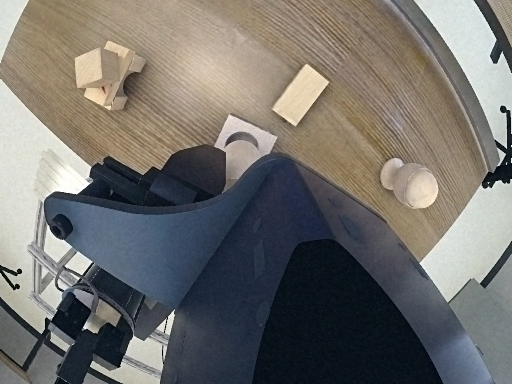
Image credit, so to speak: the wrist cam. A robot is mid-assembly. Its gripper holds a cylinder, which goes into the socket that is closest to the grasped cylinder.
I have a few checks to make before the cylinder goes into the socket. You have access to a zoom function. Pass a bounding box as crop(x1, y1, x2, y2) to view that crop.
crop(180, 100, 280, 200)
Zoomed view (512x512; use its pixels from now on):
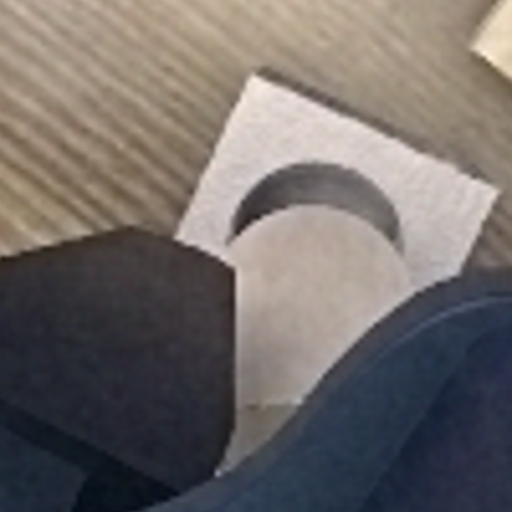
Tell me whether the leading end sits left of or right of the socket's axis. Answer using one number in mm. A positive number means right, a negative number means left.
-0.3
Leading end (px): (310, 306)
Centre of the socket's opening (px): (315, 249)
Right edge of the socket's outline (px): (403, 248)
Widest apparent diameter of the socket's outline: 177 px
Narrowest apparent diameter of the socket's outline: 172 px
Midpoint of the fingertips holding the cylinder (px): (321, 461)
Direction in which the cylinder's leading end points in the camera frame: [-0.07, -0.36, 0.93]
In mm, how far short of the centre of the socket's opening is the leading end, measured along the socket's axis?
Unclear from nearly end-on: about 19 to 41 mm. A side view would help.
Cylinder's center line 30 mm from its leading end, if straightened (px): (306, 361)
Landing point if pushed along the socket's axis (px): (313, 264)
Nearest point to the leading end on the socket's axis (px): (312, 288)
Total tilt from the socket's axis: 1°
